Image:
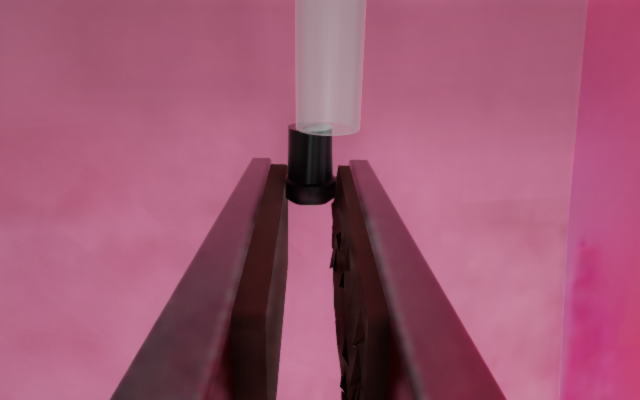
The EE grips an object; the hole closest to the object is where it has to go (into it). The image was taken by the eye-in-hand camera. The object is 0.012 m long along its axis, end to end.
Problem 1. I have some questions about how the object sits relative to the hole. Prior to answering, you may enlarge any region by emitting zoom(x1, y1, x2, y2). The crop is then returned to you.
zoom(260, 90, 390, 220)
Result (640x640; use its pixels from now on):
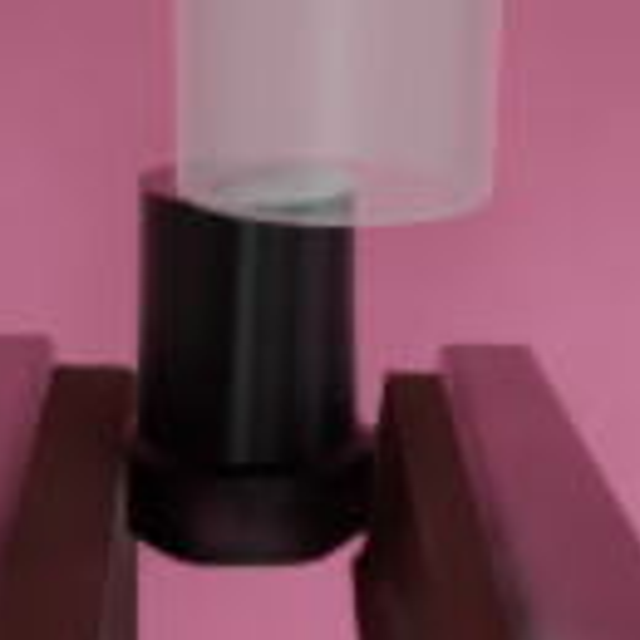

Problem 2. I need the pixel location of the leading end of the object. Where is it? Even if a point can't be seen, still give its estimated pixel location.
(247, 180)

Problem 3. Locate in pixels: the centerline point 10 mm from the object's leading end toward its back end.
(246, 477)

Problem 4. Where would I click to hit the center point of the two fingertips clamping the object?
(241, 624)

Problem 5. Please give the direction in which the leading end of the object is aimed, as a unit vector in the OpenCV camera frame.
[0.01, -0.93, -0.37]

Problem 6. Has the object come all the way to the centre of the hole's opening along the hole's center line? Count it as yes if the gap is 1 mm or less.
Yes

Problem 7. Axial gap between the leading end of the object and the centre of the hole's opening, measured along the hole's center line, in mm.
0 mm

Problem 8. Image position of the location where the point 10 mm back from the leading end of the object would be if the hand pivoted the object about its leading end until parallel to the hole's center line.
(245, 477)

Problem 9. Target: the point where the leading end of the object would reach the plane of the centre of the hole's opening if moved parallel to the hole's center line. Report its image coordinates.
(247, 168)

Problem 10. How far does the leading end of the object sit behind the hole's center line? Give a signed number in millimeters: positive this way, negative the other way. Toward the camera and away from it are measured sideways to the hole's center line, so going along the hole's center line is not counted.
3

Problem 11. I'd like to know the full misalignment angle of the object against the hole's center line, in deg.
0 degrees
